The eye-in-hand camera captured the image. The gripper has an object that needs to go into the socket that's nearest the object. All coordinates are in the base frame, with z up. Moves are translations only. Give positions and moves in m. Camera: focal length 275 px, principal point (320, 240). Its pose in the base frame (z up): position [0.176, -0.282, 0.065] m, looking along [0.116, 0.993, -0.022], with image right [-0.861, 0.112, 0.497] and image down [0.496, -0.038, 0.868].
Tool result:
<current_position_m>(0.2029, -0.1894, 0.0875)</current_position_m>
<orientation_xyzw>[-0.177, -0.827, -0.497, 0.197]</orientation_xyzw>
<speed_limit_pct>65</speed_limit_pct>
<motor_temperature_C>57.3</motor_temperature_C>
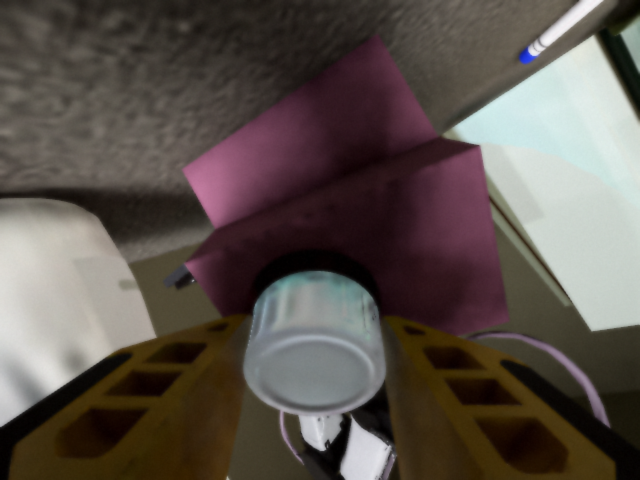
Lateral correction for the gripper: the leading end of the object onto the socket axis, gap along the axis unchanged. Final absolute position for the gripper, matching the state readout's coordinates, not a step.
(0.2017, -0.1907, 0.0846)
